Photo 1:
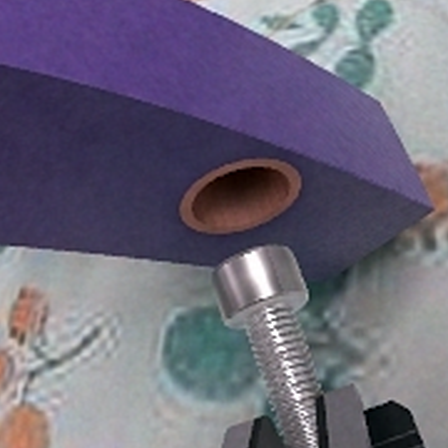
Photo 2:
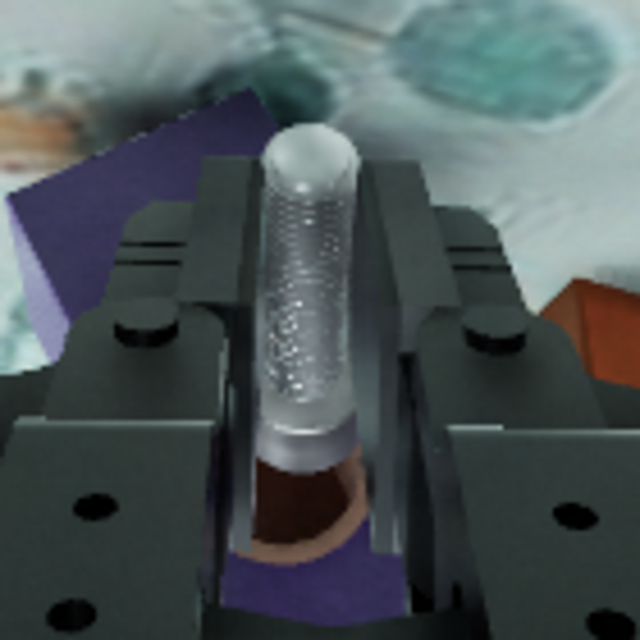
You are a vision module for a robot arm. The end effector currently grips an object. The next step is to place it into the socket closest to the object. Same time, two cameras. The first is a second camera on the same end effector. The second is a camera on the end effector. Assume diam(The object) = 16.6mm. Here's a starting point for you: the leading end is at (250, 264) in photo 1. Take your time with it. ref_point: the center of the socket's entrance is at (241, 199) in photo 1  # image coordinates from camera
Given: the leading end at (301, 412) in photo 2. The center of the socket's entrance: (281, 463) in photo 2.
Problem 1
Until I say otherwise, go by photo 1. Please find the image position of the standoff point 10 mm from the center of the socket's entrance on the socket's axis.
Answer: (254, 240)
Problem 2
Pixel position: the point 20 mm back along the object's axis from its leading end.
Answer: (284, 361)
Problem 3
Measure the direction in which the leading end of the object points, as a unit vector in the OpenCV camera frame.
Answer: [-0.31, -0.93, 0.21]
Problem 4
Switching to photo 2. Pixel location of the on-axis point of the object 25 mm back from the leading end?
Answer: (306, 297)
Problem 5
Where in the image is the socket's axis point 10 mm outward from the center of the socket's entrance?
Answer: (282, 430)
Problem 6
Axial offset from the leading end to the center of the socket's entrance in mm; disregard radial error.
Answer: 14.4 mm
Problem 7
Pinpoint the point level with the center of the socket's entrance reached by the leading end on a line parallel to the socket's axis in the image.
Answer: (298, 461)
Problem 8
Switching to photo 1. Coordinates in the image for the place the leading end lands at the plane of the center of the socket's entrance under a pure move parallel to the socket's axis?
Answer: (231, 204)
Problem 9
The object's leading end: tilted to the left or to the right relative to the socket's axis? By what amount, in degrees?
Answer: 1° left
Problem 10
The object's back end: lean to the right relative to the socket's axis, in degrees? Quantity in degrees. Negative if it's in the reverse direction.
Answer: 1
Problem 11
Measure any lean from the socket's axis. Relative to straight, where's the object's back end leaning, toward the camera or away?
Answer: It's leaning away from the camera.
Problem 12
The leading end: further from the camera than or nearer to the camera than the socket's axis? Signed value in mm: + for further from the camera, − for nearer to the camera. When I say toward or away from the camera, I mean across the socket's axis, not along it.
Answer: 0.8
